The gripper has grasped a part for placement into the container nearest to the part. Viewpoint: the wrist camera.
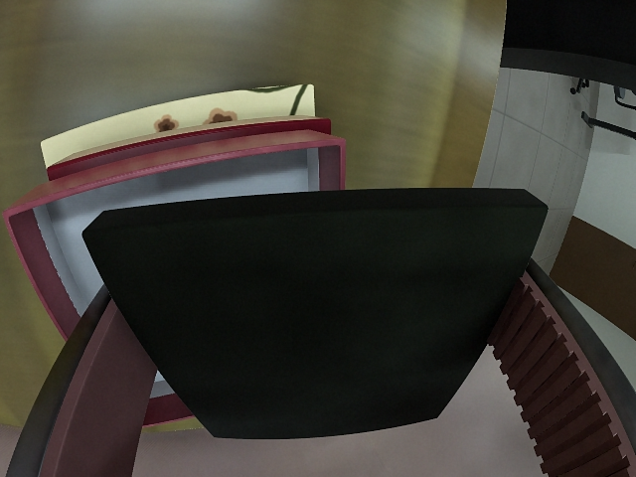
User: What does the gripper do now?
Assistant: Tilt the part's tail end 21° right, pivoting on its leading end. Shift the part 25.3 mm left and 4.4 mm toward the camera. Then slide it straight in.
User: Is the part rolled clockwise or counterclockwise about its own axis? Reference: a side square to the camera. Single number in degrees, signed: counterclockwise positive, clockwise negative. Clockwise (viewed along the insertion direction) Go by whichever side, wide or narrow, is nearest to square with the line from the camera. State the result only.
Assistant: -4
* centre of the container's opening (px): (205, 326)
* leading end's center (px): (325, 351)
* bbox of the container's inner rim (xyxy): [6, 143, 341, 427]
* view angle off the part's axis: 55°
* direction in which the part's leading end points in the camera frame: [-0.08, -0.53, 0.84]
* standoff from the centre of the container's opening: 19.0 mm
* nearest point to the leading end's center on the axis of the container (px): (218, 382)
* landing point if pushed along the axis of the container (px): (295, 304)
